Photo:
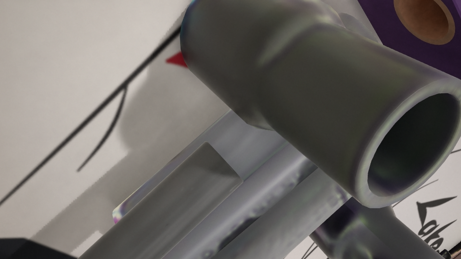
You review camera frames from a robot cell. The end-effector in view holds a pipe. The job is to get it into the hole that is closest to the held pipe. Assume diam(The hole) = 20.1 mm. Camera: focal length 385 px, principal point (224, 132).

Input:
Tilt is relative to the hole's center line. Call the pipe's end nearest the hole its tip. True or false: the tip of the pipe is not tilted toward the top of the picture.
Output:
False
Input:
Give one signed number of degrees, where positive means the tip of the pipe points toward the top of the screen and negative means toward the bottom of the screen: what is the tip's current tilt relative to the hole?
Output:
2
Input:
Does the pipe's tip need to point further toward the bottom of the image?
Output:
Yes
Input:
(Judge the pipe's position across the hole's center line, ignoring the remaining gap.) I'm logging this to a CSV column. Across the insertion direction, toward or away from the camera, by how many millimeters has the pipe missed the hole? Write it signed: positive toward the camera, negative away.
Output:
-2.8
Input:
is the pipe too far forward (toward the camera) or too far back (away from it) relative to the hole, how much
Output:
too far back, 2.8 mm
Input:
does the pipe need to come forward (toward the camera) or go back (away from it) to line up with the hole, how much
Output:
forward, 2.8 mm
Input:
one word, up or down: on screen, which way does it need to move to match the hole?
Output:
down
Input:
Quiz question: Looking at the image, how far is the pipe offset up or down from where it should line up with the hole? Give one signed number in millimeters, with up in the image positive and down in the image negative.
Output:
+7.0 mm
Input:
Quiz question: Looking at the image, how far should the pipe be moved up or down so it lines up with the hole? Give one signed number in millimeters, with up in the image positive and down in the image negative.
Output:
-7.0 mm
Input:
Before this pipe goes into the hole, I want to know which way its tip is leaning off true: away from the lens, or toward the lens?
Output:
Away from the lens
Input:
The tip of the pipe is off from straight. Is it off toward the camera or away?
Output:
away
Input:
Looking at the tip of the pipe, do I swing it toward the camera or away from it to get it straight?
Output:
Toward
